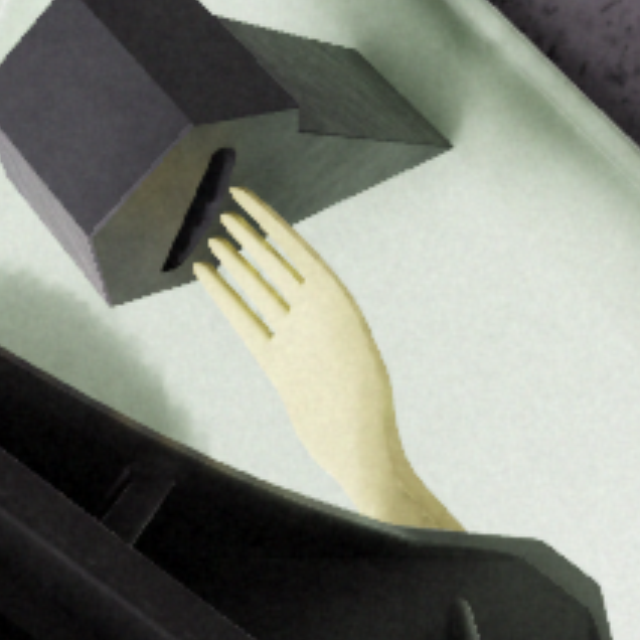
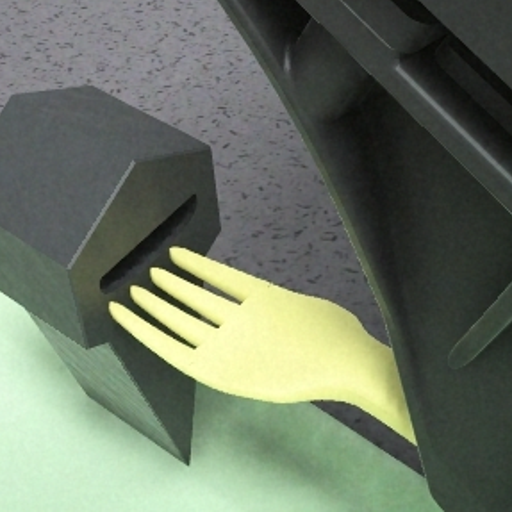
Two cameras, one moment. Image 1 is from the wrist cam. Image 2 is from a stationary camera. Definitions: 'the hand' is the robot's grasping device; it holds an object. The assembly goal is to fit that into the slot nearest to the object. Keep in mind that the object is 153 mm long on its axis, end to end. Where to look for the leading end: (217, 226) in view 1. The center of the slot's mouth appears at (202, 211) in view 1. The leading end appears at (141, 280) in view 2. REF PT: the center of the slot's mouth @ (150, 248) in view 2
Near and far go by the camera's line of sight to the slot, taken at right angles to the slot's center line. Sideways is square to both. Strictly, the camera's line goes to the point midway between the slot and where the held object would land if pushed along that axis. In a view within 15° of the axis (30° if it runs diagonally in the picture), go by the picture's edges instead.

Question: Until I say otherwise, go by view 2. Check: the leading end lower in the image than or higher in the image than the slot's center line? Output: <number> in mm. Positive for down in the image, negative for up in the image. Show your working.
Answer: Leading end at (141, 280), slot at (150, 248)
Gap along the axis ≈ 0.7 mm
Pushed straight in, it lands at (139, 278)
Its miss has a component of 31.8 px down in the image
Scale that way ≈ 5.03 px/mm
Offset = 31.8 / 5.03 = 6.3 mm
Answer: 6.3

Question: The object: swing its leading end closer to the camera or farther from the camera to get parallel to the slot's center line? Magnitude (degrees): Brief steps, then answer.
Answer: Leading end at (141, 280)
50 mm back along its center line: (347, 404)
If it were straight, that would be at (346, 404)
The difference has a component of 0.8 px farther from the camera
At about 2.14 px/mm, that's 0.8 / 2.14 = 0.4 mm
Its tail end leans asin(0.4 / 50) = 0° that way
Answer: 0°
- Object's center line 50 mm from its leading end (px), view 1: (407, 440)
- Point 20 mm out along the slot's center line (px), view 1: (275, 294)
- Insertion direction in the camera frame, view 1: [-0.61, -0.72, 0.33]
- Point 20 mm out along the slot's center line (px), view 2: (227, 293)
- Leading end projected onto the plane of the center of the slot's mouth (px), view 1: (215, 223)
